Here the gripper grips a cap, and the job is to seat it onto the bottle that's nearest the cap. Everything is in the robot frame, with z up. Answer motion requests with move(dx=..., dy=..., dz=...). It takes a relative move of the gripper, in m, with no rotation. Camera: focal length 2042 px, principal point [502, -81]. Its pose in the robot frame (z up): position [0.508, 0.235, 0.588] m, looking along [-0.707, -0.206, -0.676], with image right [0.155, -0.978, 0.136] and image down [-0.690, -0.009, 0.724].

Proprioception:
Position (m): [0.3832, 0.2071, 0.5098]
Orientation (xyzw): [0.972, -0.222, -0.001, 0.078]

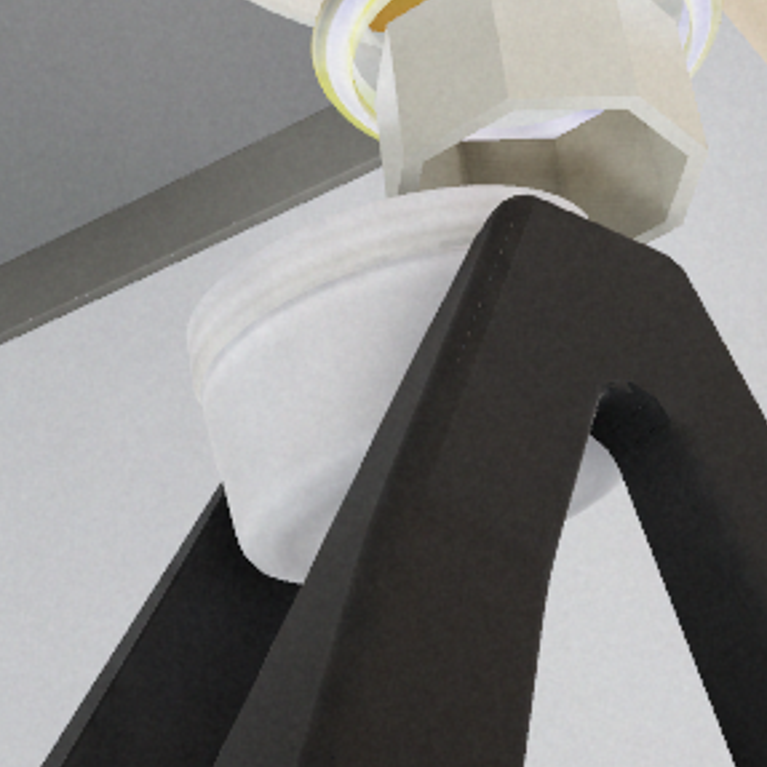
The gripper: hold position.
move(dx=0.0000, dy=0.0000, dz=0.0000)
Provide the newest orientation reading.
[0.972, -0.222, -0.001, 0.078]
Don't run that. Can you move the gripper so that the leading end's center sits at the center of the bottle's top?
move(dx=0.0038, dy=-0.0115, dz=-0.0058)
